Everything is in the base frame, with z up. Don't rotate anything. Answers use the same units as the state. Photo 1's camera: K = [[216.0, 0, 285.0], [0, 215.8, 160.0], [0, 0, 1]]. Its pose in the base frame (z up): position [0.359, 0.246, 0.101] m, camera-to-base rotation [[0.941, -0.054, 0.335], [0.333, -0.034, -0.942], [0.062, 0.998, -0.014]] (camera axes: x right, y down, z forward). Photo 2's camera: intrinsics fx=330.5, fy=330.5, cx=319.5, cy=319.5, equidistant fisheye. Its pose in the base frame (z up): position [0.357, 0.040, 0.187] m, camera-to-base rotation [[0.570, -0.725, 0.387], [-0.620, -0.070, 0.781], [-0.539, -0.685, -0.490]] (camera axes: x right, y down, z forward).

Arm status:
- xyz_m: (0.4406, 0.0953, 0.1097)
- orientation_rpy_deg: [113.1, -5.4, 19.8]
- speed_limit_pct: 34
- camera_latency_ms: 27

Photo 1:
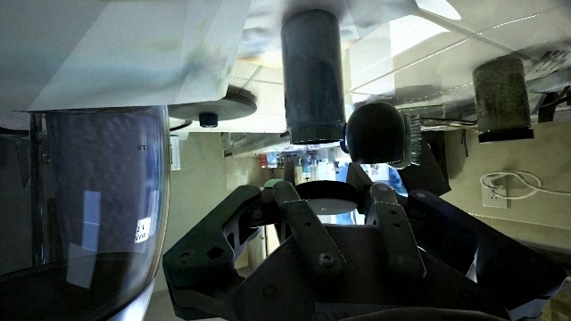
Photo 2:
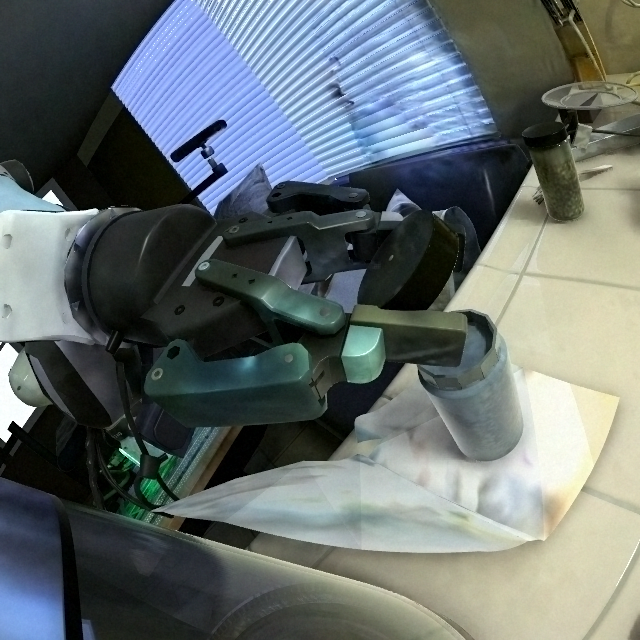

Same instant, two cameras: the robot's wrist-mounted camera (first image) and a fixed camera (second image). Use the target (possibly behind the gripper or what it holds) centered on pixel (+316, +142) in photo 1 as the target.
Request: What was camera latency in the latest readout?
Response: 27 ms
